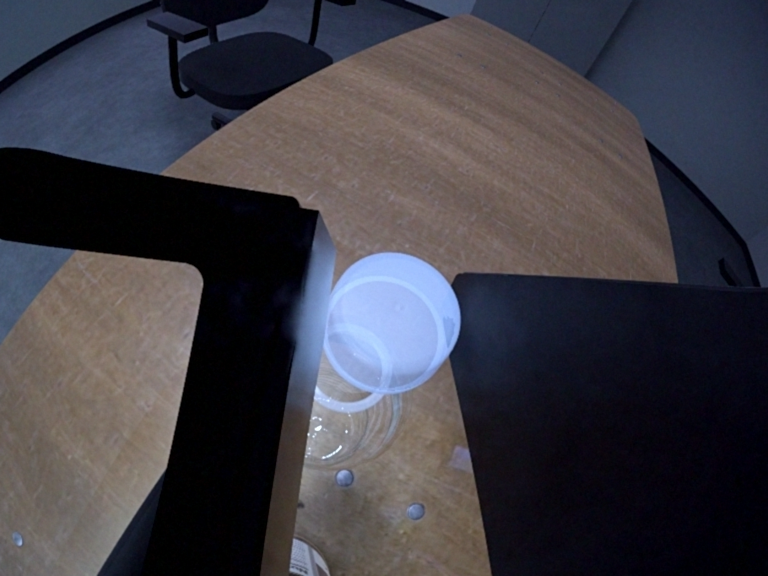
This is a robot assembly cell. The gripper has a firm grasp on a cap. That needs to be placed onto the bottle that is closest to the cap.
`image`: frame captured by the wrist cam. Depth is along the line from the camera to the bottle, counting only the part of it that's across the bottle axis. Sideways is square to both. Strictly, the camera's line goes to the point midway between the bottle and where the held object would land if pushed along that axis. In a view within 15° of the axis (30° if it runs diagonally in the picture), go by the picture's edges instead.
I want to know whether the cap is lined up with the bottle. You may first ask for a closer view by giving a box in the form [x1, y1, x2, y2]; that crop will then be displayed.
[180, 220, 430, 470]
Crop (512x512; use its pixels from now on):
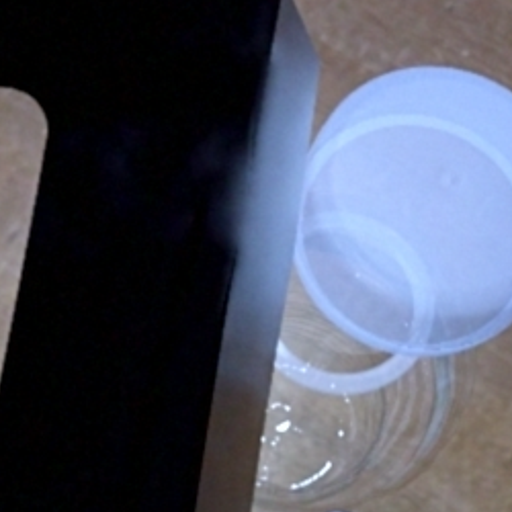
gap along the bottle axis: 35.0 mm
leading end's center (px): (418, 229)

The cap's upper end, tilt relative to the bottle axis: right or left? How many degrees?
0.3° left
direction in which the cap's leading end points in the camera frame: [-0.21, 0.43, 0.88]
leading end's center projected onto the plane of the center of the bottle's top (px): (362, 313)
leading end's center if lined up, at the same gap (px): (390, 207)
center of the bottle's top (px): (342, 298)
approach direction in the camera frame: [-0.24, 0.48, 0.84]

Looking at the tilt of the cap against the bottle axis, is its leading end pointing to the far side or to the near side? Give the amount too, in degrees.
4.0° to the far side

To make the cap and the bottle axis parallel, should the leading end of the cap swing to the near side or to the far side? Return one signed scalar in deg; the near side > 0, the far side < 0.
4.0
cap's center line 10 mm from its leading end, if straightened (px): (444, 190)
